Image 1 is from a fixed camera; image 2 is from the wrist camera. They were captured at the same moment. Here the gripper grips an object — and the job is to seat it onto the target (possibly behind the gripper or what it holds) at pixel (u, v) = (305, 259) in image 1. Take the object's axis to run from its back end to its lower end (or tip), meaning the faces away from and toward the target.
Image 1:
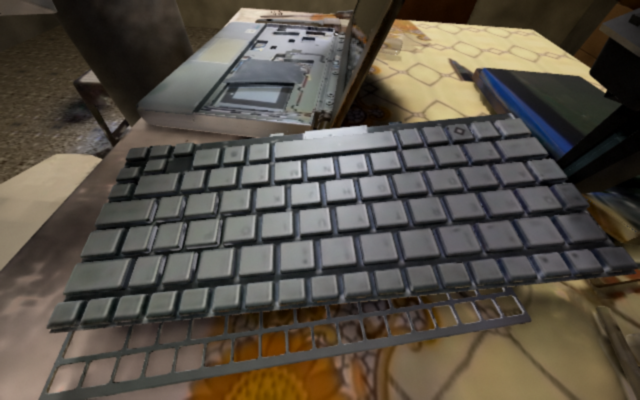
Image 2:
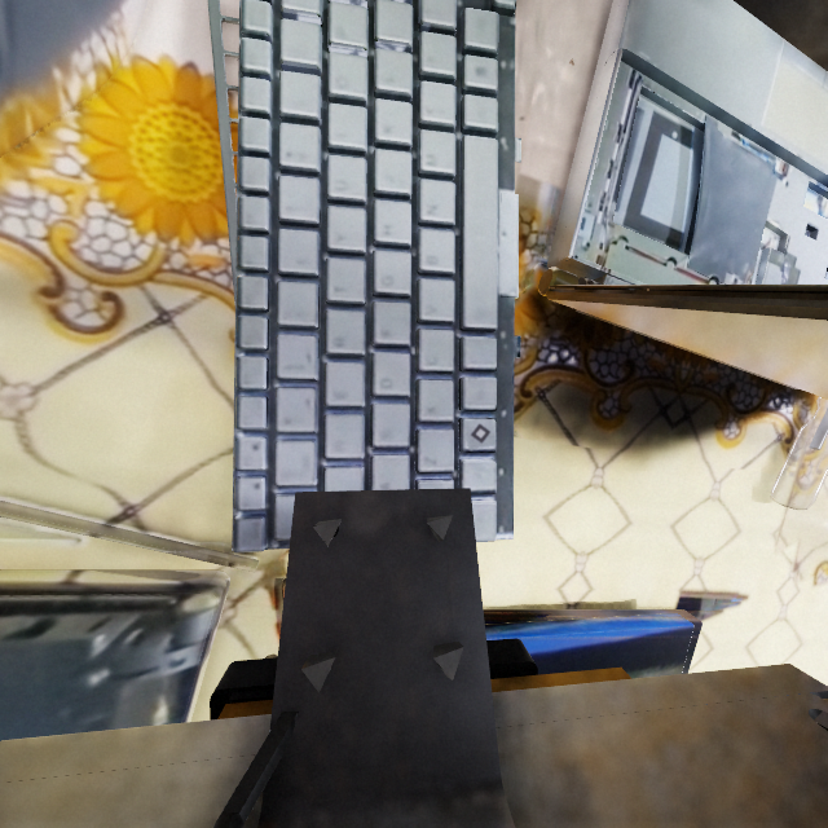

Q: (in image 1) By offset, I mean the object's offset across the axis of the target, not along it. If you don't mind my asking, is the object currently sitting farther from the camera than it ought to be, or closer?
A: farther

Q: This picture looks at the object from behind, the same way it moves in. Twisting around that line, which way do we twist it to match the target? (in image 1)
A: Counterclockwise.

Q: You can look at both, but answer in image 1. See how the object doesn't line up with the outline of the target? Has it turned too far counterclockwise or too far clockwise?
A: clockwise

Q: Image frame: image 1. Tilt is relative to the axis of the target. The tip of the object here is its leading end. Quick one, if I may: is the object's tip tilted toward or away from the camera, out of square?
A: Away

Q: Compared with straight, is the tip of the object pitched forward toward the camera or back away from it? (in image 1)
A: The tip is pitched back away from the camera.

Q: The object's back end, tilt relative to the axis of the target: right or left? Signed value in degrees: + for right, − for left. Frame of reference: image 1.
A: -5

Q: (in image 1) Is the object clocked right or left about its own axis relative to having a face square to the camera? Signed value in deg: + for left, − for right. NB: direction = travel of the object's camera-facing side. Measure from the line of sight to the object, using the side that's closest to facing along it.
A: -5
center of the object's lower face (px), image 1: (330, 198)
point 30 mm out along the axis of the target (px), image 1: (305, 237)
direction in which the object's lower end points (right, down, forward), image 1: [0.05, 0.52, 0.85]
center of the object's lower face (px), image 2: (386, 213)
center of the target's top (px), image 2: (345, 226)
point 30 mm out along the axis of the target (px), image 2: (346, 191)
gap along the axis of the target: 45.6 mm
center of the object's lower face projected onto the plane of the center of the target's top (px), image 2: (375, 259)
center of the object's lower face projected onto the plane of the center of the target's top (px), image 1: (325, 237)
